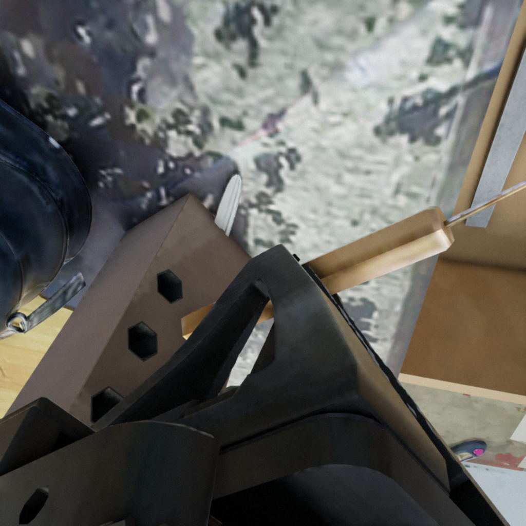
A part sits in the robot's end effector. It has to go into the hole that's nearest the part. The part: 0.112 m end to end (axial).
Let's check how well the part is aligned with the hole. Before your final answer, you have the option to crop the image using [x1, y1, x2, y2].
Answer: [100, 260, 230, 390]
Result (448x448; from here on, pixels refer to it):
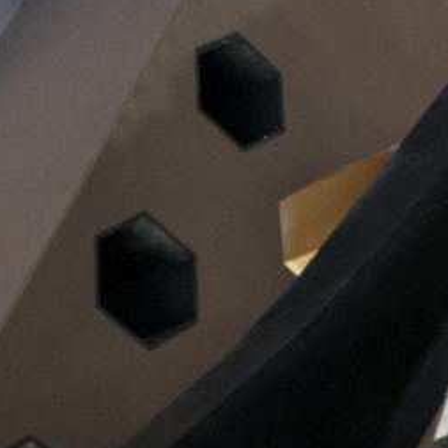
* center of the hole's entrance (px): (147, 280)
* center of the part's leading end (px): (314, 244)
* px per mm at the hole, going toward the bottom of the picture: 11.1
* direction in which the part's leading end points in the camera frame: [-0.77, 0.37, 0.52]

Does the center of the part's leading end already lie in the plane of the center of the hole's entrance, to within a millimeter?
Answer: no
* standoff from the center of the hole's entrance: 17.7 mm
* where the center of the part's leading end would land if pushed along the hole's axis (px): (181, 297)

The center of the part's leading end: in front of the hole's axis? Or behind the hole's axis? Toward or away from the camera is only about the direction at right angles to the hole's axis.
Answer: behind

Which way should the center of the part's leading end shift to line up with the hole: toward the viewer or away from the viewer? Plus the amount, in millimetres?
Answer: toward, 3.0 mm

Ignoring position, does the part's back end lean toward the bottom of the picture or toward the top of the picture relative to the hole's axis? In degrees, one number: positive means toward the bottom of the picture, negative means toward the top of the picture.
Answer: -1

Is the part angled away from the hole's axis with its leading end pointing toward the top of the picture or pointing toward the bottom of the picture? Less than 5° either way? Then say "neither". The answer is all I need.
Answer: neither
